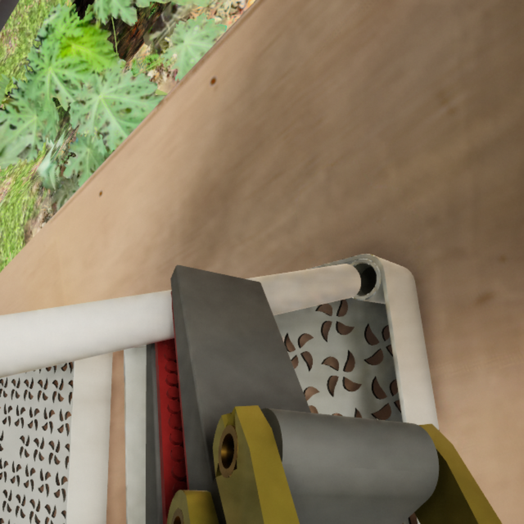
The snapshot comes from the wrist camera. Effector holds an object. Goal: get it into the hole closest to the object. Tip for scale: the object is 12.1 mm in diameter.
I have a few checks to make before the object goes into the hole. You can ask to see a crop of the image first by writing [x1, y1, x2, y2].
[280, 220, 440, 380]
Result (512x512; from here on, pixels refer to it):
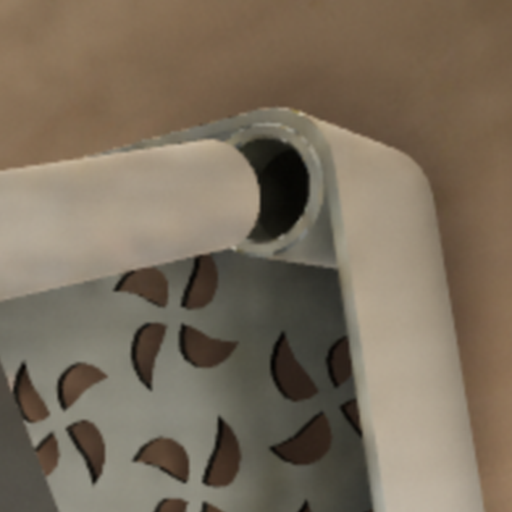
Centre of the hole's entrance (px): [261, 188]
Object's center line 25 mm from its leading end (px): [65, 222]
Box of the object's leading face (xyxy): [171, 140, 261, 248]
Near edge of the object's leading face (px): [261, 204]
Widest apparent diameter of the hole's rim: 104 px
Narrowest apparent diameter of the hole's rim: 90 px
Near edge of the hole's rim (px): [306, 198]
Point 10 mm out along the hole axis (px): [216, 179]
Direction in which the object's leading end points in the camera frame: [0.72, -0.09, 0.69]
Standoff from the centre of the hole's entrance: 15 mm
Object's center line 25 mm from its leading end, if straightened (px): [80, 167]
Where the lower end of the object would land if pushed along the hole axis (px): [285, 208]

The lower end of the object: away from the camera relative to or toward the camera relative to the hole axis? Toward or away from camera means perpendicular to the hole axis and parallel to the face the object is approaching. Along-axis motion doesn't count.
Toward

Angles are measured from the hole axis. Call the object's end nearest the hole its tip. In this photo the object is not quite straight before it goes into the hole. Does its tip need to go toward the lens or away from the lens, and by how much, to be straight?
Away from the lens, 2°

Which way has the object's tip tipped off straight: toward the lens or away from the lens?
Toward the lens, by 2°.

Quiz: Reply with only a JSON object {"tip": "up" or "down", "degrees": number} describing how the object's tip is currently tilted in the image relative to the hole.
{"tip": "up", "degrees": 13}

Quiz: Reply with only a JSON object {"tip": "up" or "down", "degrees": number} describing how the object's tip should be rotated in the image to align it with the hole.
{"tip": "down", "degrees": 13}
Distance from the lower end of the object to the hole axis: 4 mm
